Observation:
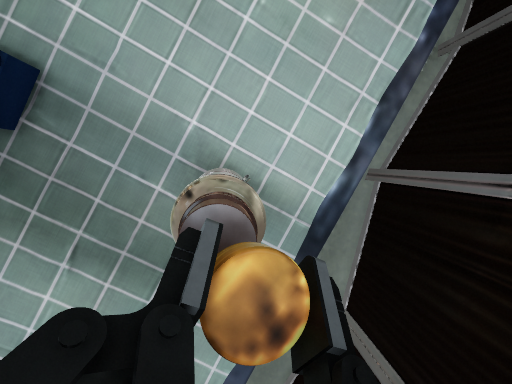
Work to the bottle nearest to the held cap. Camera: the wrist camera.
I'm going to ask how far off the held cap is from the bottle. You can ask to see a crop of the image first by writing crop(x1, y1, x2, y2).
crop(150, 154, 380, 384)
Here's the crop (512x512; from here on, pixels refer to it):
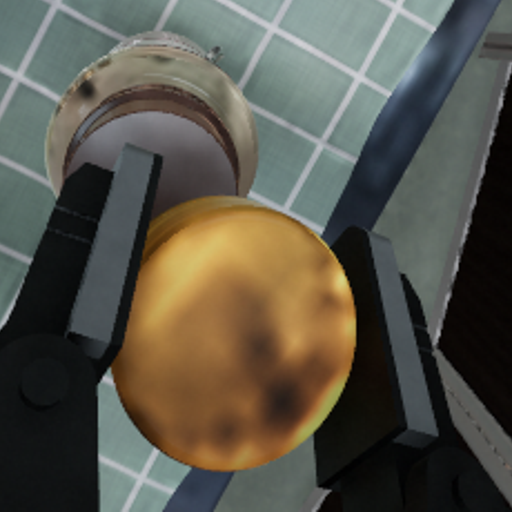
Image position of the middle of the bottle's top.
[151, 197]
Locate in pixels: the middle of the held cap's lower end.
[217, 308]
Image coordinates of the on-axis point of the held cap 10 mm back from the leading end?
[231, 325]
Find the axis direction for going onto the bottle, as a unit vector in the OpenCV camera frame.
[-0.11, -0.11, 0.99]
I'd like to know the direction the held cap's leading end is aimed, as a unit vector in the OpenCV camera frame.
[-0.27, 0.09, 0.96]
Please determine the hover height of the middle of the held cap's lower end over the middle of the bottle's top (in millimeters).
13.5
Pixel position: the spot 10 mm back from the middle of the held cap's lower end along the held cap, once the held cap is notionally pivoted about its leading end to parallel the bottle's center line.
[222, 339]
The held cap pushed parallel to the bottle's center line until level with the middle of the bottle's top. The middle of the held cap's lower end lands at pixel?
[211, 275]
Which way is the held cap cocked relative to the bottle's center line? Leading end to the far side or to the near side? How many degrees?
11° to the far side
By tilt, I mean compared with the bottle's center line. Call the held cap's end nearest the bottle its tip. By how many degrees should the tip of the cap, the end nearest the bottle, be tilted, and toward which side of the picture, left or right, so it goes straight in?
10° to the right
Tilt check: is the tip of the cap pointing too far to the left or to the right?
left
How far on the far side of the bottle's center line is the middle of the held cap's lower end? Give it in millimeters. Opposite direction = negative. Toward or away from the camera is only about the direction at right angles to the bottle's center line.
17.0
